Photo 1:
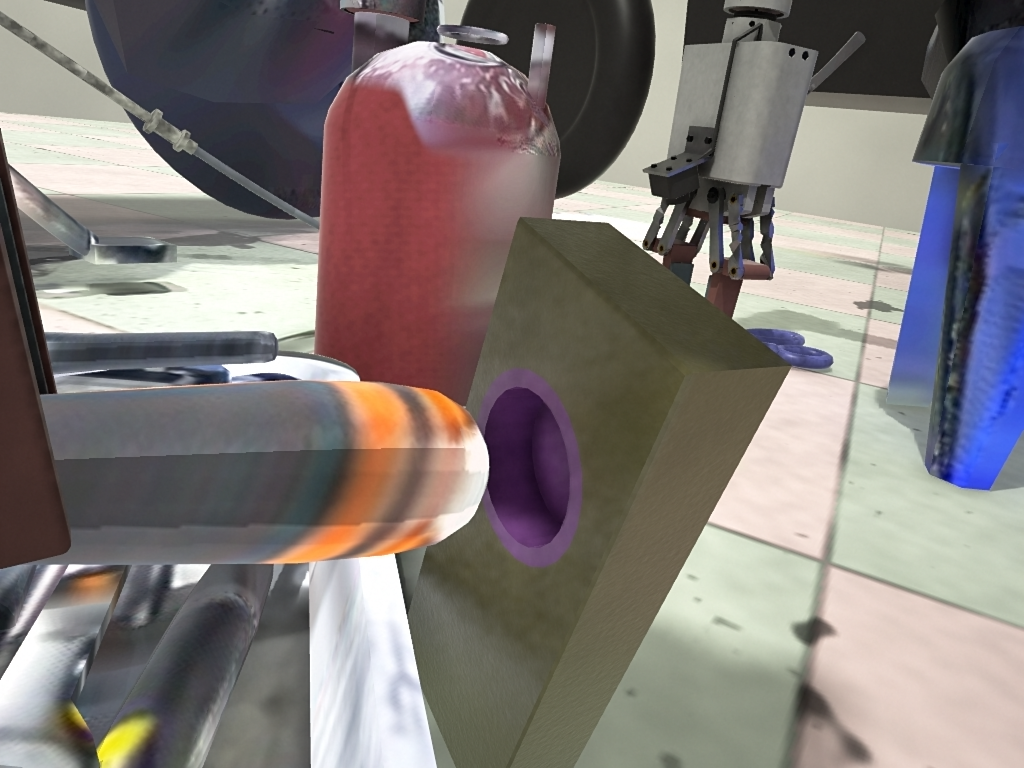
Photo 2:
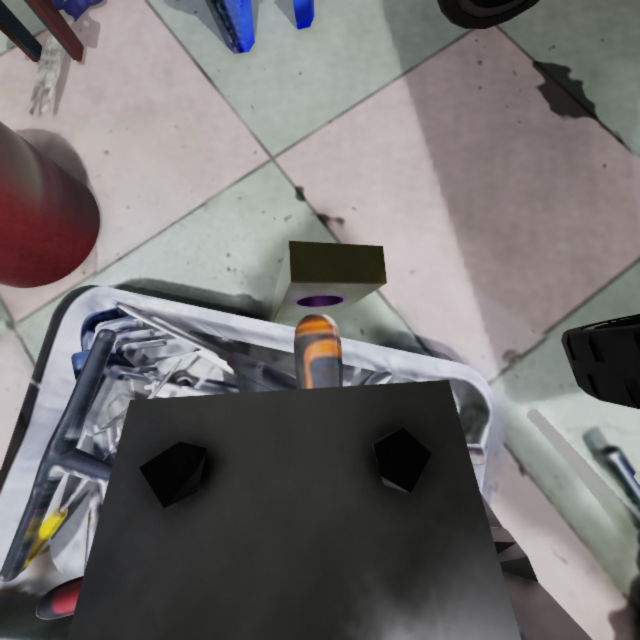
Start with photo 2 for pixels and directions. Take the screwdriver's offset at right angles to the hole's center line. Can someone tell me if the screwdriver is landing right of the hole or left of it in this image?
It's landing left of it.

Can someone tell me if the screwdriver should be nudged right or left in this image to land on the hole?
It should be nudged right.

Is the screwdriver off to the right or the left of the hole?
It's off to the left.

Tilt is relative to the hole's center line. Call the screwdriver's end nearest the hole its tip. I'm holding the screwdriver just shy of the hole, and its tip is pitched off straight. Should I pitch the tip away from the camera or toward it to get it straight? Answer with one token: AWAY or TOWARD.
TOWARD

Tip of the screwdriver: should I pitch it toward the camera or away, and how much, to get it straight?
Toward, 6°

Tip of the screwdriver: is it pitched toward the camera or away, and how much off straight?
Away, 6°
